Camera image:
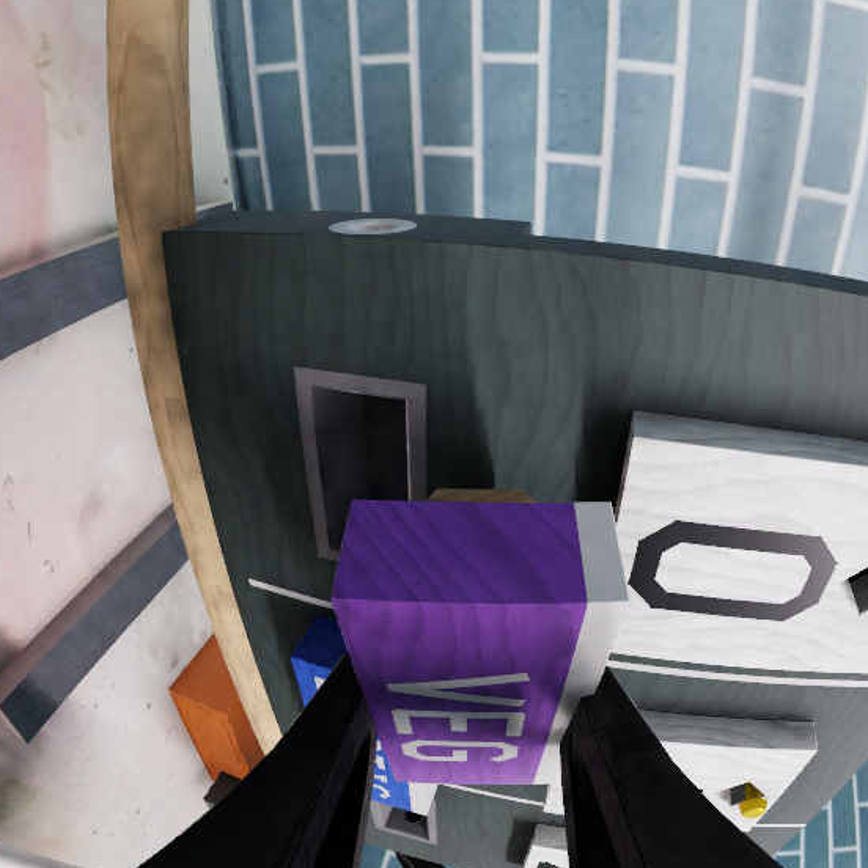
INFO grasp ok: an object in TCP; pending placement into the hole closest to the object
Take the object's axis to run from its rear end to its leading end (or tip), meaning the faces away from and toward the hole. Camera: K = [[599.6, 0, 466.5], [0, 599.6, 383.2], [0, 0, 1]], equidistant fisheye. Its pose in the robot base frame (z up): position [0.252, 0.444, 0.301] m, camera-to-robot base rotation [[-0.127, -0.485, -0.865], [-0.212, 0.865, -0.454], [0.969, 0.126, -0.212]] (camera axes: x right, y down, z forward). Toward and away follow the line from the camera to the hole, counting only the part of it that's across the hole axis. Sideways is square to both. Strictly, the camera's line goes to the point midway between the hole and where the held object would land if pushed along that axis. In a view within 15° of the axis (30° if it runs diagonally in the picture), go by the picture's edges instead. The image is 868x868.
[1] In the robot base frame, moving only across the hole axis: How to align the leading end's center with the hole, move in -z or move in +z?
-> -z

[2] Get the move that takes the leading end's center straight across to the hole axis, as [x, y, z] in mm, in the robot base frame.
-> [4.8, -4.0, -27.2]

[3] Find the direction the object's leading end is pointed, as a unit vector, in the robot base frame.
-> [-0.42, -0.88, -0.22]

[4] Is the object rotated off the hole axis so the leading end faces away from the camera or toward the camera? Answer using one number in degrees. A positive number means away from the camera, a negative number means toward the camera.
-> -5

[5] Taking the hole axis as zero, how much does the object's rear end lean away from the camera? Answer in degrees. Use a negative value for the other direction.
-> 5

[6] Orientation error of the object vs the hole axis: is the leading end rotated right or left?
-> left

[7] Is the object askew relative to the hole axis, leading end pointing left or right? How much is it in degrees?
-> left, 17 deg

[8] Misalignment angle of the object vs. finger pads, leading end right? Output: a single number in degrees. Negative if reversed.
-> 0
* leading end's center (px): (479, 553)
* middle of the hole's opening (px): (364, 482)
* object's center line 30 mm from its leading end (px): (477, 692)
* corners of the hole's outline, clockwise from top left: (312, 386), (406, 401), (412, 566), (331, 547)
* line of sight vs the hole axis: 42 deg
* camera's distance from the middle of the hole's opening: 12.8 cm
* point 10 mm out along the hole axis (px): (344, 509)
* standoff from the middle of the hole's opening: 7.7 mm
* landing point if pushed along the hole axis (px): (488, 530)
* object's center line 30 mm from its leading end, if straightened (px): (433, 670)
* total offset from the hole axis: 27.9 mm
